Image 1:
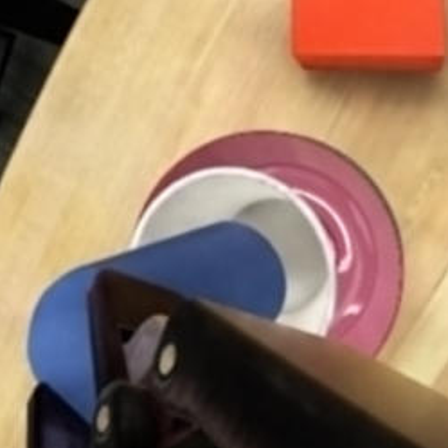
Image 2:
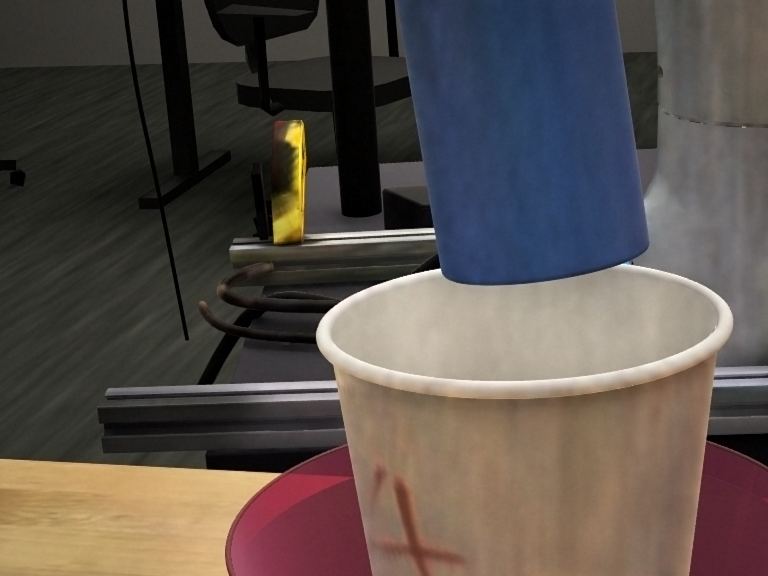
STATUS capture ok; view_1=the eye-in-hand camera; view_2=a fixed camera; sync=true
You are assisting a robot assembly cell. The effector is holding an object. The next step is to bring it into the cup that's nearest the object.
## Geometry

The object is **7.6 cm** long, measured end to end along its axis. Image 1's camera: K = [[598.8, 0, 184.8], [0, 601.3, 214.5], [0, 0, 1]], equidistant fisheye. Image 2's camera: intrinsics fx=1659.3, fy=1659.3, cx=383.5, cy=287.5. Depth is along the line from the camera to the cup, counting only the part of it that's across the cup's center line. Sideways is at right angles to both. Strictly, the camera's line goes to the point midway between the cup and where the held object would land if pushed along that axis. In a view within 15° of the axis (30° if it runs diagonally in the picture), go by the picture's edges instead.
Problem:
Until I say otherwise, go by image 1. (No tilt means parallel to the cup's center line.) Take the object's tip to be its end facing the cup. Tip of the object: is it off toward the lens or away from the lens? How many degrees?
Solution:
Toward the lens, 8.3°

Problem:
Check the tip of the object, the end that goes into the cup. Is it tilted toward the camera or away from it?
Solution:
Toward the camera

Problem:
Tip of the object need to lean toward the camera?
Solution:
No

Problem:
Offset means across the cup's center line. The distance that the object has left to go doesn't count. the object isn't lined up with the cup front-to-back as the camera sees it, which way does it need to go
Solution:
back, away from the camera

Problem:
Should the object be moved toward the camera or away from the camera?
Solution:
away from the camera

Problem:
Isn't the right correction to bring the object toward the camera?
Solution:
No
